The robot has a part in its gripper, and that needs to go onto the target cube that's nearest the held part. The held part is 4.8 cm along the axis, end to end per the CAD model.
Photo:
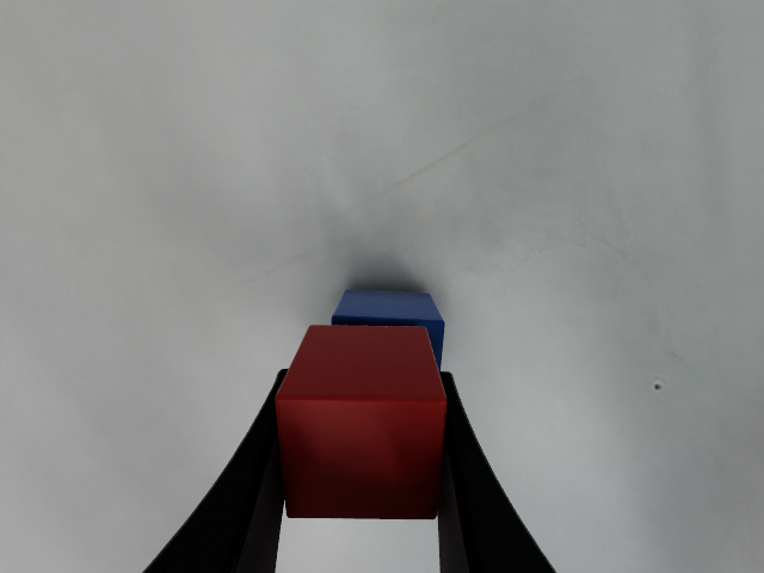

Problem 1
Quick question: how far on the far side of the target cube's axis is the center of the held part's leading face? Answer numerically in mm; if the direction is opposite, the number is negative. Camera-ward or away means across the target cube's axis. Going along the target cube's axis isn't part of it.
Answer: -0.2

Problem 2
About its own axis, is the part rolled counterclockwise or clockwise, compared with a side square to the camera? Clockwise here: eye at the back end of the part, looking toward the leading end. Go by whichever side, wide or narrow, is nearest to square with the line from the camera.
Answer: Counterclockwise

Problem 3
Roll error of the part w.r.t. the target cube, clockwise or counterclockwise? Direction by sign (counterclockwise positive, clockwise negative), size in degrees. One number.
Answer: +2

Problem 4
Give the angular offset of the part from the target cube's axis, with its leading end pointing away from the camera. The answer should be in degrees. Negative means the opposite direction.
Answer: -5

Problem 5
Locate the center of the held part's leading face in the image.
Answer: (367, 373)

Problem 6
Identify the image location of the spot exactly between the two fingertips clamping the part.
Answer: (365, 382)

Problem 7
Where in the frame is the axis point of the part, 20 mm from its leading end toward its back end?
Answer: (365, 403)

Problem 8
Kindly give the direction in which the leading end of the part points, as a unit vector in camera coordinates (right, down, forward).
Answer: [0.00, -0.31, 0.95]

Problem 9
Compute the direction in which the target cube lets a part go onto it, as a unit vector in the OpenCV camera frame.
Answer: [0.01, -0.23, 0.97]

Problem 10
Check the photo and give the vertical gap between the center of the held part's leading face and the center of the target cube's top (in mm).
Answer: 3.5

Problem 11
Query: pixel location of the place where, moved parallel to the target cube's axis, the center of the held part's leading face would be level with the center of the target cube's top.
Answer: (368, 369)
